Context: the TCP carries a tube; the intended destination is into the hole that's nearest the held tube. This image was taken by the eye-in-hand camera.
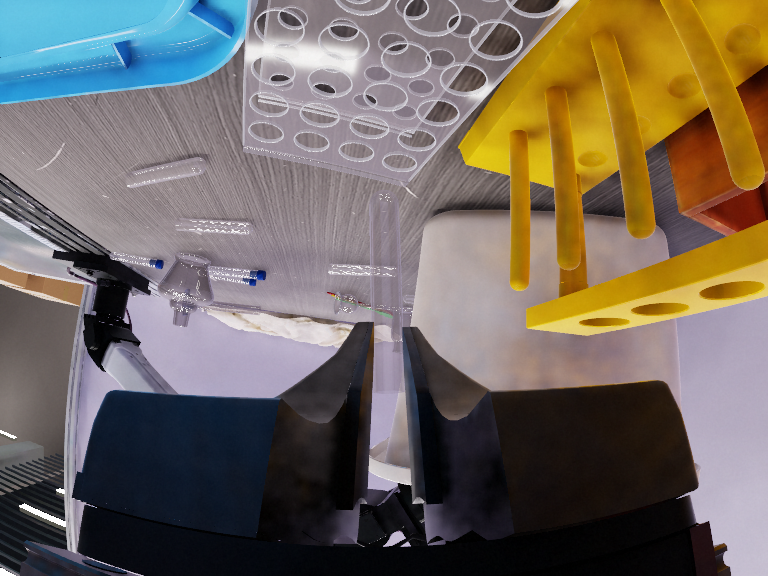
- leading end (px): (383, 190)
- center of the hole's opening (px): (399, 163)
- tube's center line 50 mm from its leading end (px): (386, 316)
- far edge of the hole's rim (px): (398, 171)
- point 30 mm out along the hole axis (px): (392, 229)
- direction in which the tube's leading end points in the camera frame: [-0.02, -0.99, 0.15]
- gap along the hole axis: 14 mm
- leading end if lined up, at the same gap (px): (396, 192)
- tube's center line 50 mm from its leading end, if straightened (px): (369, 314)
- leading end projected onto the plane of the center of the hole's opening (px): (387, 161)
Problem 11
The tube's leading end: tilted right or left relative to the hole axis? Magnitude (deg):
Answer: left, 7°
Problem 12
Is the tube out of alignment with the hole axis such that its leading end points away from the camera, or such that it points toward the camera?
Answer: toward
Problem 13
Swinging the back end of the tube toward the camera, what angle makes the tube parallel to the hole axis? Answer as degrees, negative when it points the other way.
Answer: 4
